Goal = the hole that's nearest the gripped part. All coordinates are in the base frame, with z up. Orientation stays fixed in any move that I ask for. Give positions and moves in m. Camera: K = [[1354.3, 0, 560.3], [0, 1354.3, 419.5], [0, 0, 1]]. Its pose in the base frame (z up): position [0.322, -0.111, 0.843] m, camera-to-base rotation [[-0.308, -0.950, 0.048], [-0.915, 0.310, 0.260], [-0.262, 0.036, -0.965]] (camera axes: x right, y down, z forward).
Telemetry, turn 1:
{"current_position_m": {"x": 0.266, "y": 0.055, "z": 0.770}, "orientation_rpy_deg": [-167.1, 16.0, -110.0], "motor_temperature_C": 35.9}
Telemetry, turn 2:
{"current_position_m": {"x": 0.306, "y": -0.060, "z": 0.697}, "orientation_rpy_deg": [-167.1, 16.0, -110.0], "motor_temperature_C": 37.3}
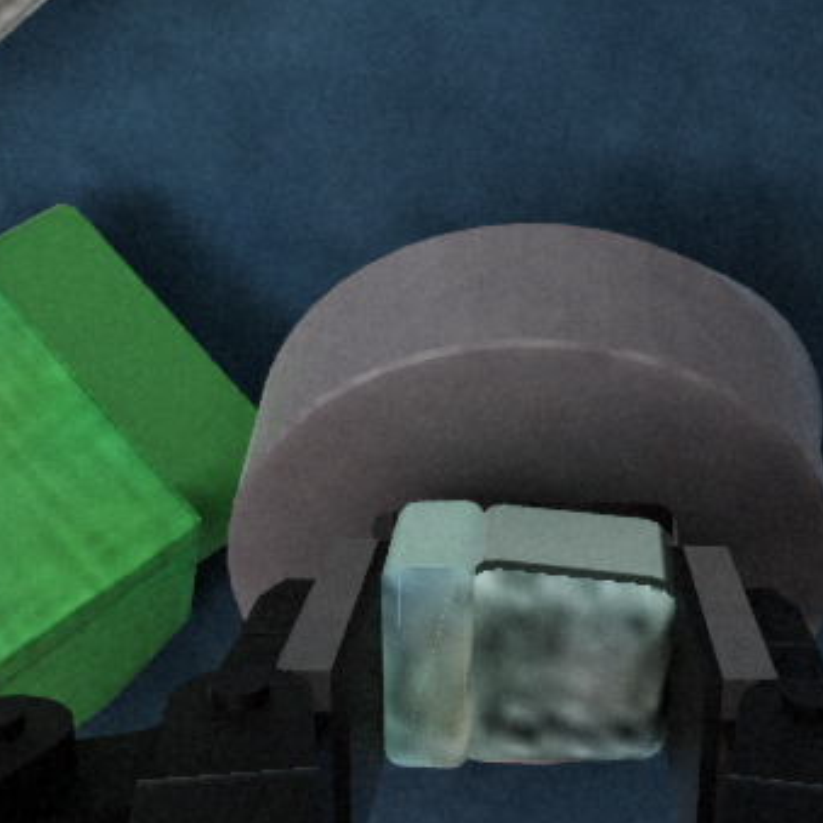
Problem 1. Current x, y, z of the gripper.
{"x": 0.306, "y": -0.060, "z": 0.697}
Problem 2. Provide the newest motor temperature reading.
37.3 C
